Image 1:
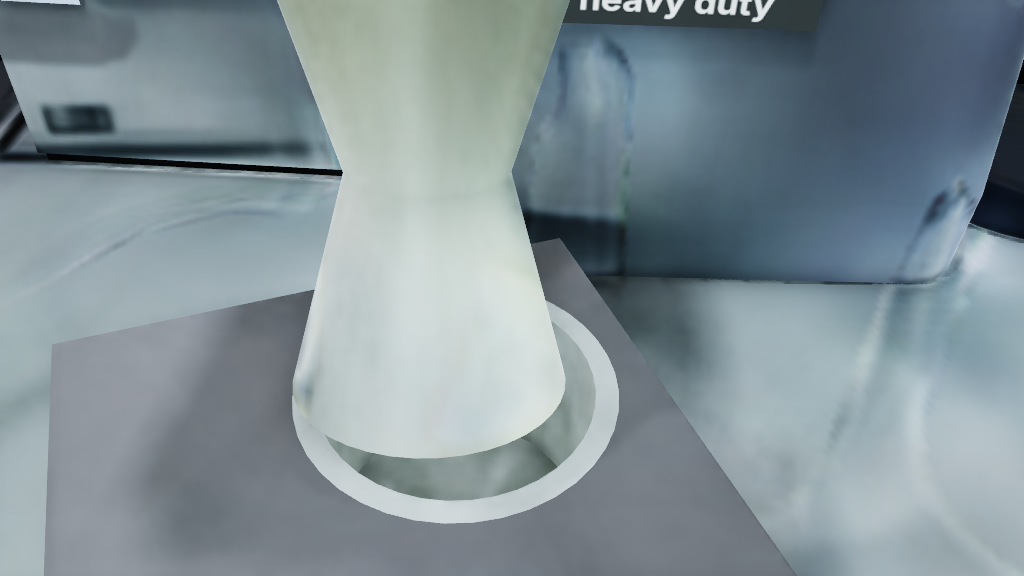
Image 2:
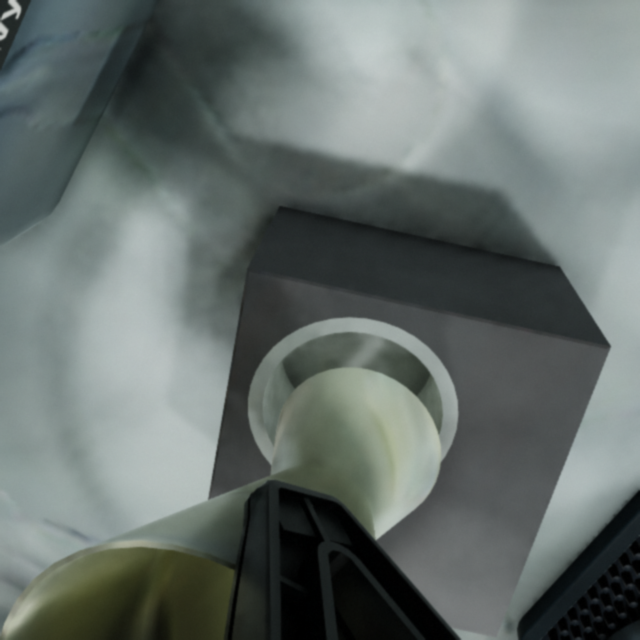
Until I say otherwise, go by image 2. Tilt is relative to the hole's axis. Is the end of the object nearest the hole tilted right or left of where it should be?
right

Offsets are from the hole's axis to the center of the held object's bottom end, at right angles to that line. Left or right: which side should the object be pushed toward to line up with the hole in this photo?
left

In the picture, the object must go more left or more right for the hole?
More left

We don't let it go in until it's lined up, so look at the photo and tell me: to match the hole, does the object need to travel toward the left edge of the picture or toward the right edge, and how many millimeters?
Toward the left edge, 1.8 mm

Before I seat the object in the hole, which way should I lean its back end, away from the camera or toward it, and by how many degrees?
Away from the camera, by 7 degrees.

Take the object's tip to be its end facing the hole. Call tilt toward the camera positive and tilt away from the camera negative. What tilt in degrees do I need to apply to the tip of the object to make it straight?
+7°

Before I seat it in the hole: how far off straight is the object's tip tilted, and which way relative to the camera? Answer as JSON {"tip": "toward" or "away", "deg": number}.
{"tip": "away", "deg": 7}

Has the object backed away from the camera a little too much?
Yes

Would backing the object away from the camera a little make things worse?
Yes

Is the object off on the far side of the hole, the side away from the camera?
Yes
